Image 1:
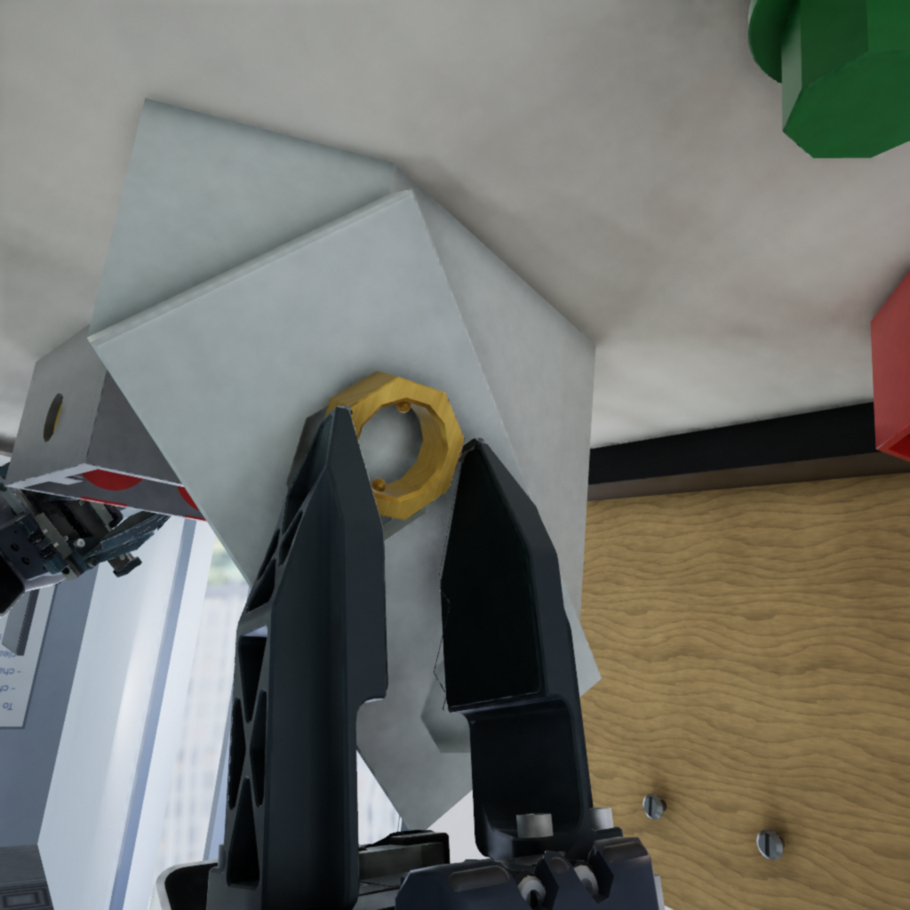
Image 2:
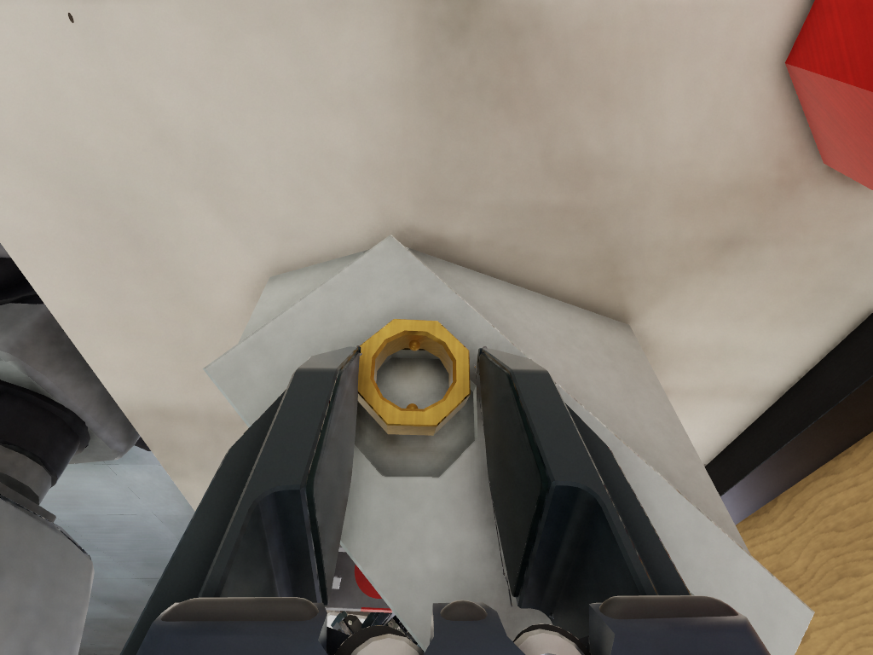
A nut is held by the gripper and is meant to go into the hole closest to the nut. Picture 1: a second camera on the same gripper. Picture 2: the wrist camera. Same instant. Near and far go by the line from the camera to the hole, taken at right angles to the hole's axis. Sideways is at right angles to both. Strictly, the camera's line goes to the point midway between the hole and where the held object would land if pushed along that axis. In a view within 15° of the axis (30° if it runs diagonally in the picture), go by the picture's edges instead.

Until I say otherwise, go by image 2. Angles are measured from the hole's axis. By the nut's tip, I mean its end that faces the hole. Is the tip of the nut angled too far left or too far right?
Too far left

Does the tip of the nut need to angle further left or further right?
Further right

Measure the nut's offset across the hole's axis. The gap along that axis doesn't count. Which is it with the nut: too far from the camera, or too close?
Too far from the camera, 7 mm.

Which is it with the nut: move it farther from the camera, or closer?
Move it closer to the camera, 7 mm.

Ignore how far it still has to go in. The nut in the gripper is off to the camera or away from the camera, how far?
Away from the camera, 7 mm.
